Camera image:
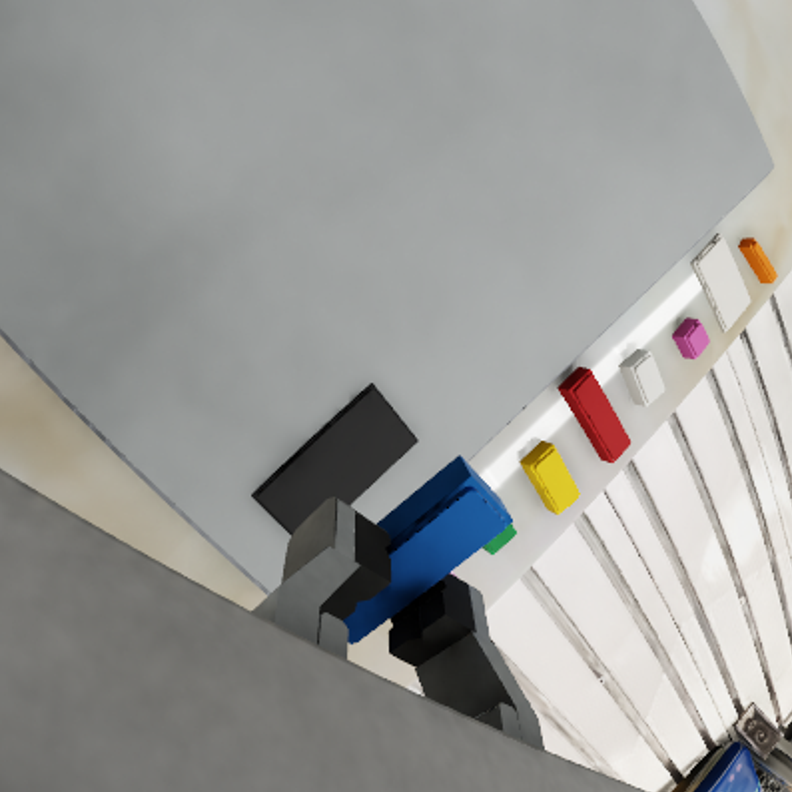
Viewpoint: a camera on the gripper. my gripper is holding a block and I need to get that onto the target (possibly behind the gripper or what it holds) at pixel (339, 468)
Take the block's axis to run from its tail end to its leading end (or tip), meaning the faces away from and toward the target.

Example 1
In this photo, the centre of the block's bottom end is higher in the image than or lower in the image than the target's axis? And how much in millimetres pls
higher, 8 mm

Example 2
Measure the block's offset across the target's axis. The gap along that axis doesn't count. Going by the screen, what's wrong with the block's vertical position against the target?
It's high

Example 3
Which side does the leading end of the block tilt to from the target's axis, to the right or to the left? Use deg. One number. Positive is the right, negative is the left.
+12

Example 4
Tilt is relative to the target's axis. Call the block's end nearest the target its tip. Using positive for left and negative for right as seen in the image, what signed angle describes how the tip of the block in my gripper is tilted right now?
-12°

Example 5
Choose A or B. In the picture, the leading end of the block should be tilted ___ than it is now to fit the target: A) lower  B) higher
A

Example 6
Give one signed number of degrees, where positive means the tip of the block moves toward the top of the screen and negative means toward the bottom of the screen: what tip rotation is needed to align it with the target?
-13

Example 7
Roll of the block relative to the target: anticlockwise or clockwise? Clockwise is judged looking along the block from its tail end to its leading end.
anticlockwise

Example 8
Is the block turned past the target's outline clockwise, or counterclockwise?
counterclockwise

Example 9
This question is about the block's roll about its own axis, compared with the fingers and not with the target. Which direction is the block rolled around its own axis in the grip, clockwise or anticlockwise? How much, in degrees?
clockwise, 8 deg

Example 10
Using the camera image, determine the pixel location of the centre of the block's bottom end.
(399, 543)

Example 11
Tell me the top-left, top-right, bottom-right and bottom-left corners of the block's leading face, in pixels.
(302, 585), (459, 454), (500, 498), (348, 619)

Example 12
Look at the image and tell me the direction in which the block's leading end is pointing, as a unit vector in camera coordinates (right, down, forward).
[-0.15, -0.55, 0.82]

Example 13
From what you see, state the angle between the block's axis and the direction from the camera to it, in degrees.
36 deg

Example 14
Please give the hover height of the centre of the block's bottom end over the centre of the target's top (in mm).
100 mm

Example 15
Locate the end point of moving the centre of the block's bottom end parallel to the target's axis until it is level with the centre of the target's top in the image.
(299, 452)

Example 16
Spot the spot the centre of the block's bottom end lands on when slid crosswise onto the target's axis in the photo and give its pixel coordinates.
(458, 563)
